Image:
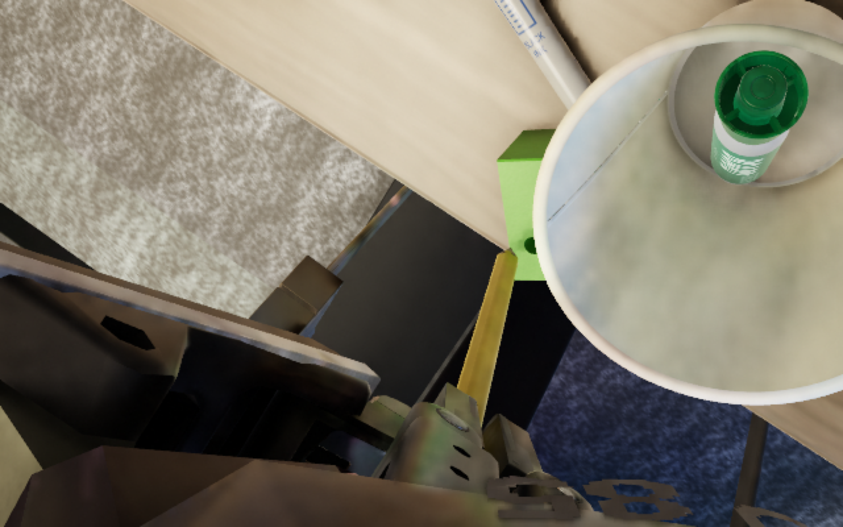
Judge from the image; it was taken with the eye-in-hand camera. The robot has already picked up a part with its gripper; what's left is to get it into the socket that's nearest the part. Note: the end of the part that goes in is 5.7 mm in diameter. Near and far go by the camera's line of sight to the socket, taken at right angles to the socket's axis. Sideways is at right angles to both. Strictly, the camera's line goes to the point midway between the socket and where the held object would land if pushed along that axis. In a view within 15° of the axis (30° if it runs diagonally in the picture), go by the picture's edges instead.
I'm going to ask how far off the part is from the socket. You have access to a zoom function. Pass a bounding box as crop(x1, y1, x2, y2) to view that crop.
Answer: crop(440, 180, 580, 320)
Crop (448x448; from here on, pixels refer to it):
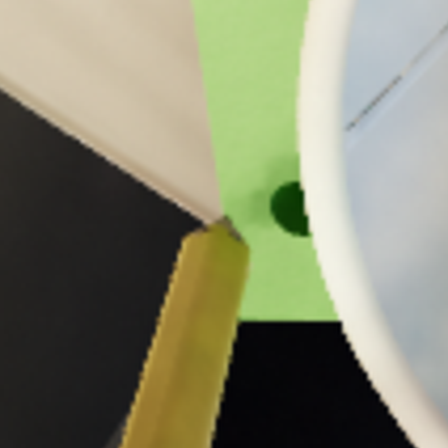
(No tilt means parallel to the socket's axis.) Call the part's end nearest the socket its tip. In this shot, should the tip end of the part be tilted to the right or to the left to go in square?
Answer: It should be tilted to the right.
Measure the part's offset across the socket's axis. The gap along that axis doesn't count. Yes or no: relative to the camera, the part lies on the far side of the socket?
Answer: Yes
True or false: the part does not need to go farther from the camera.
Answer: True
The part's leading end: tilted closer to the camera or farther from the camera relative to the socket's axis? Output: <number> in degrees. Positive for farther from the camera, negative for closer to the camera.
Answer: 16
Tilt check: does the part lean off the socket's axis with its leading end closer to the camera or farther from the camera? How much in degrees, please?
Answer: Farther, 16°
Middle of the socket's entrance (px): [299, 209]
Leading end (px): [226, 217]
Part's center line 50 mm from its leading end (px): [186, 368]
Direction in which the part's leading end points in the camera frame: [0.16, -0.29, 0.94]
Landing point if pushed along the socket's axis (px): [229, 213]
